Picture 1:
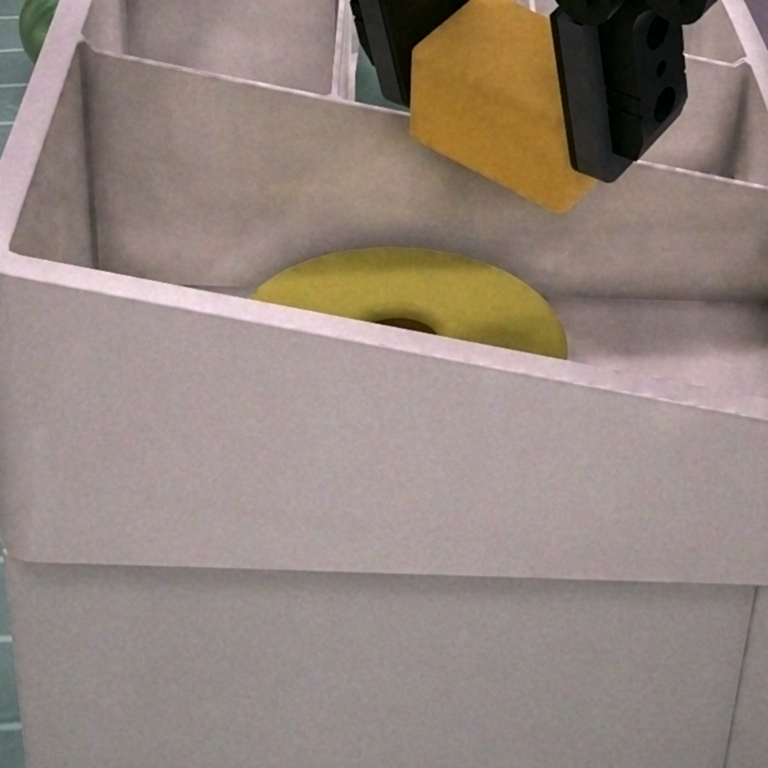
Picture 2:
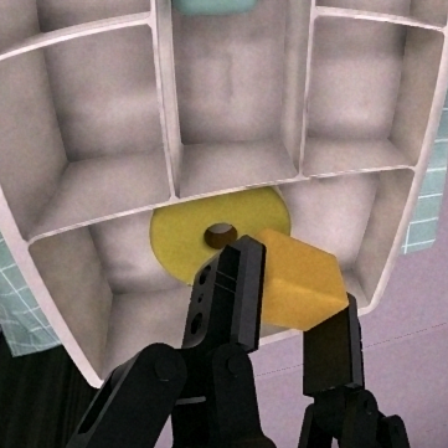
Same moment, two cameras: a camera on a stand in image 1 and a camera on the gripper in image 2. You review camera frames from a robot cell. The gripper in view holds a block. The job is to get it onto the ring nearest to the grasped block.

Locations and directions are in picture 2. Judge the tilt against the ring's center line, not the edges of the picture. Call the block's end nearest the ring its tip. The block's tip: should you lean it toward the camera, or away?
away
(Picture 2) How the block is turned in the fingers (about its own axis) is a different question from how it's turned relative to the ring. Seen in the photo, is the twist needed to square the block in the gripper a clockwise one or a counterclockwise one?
It's a clockwise twist.
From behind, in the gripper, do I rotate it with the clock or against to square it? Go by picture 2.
with
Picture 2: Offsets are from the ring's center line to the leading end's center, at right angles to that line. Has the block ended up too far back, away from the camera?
No
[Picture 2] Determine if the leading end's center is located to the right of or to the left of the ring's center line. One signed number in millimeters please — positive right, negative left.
22.9
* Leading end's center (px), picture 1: (518, 145)
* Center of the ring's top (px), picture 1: (399, 328)
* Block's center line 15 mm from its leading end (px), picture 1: (523, 84)
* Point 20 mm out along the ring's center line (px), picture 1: (403, 239)
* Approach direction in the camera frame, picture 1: [-0.03, 0.82, 0.57]
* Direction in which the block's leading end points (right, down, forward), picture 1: [-0.01, 0.66, 0.75]
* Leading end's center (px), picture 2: (282, 257)
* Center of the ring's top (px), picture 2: (221, 239)
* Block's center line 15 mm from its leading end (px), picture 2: (288, 292)
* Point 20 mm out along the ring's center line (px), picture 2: (224, 269)
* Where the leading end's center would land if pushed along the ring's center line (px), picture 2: (268, 208)
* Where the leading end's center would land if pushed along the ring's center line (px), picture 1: (507, 292)
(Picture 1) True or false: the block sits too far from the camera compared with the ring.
True
